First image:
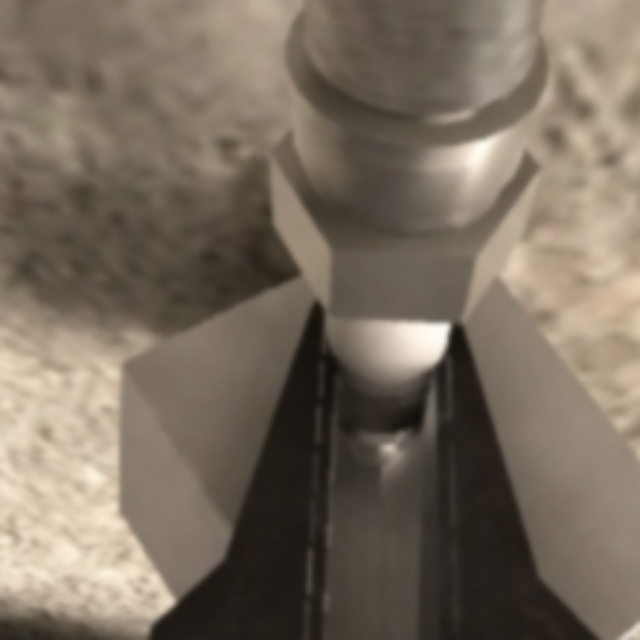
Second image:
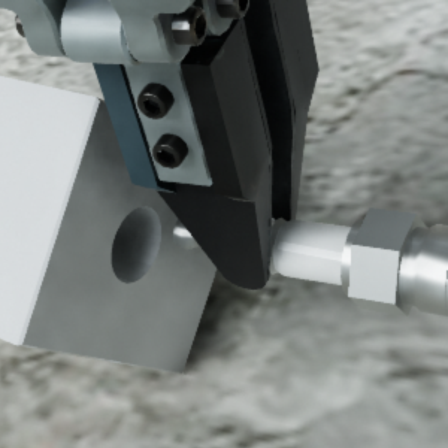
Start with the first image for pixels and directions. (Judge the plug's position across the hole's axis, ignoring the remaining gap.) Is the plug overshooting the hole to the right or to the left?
left

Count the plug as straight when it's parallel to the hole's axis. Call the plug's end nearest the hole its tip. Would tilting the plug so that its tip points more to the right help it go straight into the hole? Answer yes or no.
no

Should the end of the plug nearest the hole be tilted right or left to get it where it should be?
left

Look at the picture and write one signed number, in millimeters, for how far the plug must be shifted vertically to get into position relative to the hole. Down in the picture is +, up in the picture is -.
+3.5 mm

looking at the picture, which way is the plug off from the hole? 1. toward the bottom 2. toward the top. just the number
2
